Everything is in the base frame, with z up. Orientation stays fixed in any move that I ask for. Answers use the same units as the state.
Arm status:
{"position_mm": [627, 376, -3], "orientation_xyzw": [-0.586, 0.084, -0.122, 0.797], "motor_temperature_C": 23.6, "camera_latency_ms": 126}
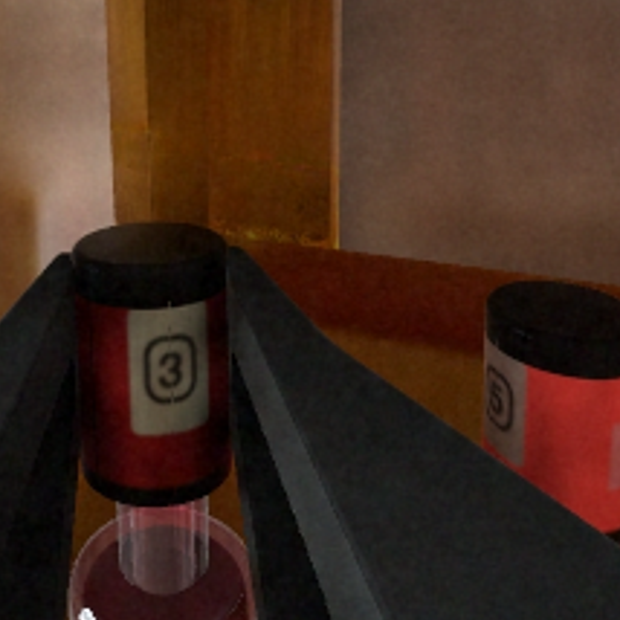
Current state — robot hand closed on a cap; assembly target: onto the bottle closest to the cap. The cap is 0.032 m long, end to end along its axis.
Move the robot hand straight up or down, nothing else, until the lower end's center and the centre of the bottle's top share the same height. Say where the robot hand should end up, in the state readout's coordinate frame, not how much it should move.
[627, 376, -7]
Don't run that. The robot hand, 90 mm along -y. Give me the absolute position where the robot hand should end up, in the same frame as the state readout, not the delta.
[627, 286, -3]
